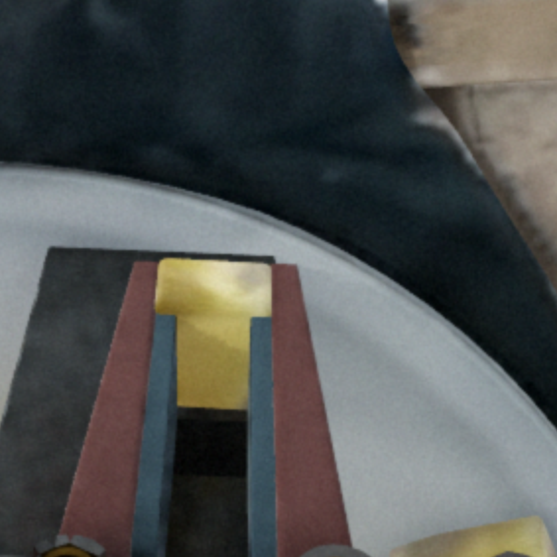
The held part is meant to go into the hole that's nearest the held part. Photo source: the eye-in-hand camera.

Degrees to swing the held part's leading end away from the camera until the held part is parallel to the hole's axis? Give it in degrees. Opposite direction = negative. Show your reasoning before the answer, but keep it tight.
If it were straight, the held part would be seen about 64° from end-on
It's seen about 50° from end-on
Its tail end leans 64 - 50 = 14° towards the camera, so its leading end points away from the camera
Answer: -14
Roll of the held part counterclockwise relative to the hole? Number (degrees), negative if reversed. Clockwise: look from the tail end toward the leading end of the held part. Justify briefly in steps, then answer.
Across its leading end, its midline runs from (154, 379) to (265, 385)
Matched to the hole, that would run from (154, 381) to (264, 384)
So it's rolled about 3° clockwise
Answer: -3
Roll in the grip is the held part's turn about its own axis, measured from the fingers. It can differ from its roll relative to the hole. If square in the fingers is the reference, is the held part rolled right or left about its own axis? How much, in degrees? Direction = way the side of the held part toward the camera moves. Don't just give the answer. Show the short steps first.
Across its leading end, its midline runs from (154, 379) to (265, 385)
Square in the fingers, that would run from (154, 379) to (265, 386)
So it's rolled about 0°
Answer: 0°
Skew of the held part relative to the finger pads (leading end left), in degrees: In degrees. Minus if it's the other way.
2
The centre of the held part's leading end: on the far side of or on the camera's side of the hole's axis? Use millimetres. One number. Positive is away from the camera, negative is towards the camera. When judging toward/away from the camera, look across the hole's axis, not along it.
9.3
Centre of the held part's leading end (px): (209, 382)
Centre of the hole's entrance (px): (205, 446)
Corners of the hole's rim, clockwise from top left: (135, 416), (272, 422), (281, 479), (132, 472)
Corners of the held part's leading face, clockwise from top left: (156, 353), (264, 359), (265, 414), (151, 407)
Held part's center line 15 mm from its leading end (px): (213, 307)
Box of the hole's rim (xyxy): [132, 416, 281, 479]
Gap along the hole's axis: 6.3 mm
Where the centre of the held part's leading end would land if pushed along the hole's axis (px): (207, 418)
